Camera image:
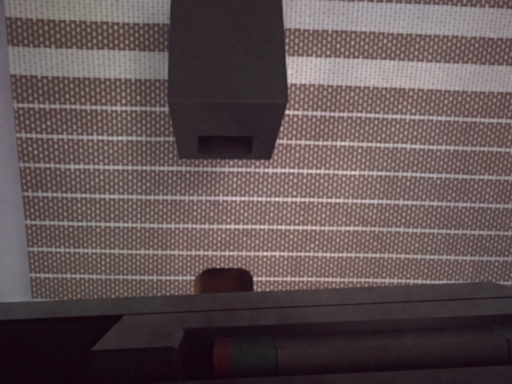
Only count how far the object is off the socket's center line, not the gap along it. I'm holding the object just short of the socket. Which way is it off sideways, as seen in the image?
Left.

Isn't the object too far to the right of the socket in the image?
No

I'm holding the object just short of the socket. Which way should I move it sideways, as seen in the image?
Right.

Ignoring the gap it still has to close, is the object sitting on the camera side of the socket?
No

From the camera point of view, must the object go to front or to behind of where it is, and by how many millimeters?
To front, 8.3 mm

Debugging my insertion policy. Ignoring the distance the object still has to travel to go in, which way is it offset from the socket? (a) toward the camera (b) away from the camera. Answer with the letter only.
b
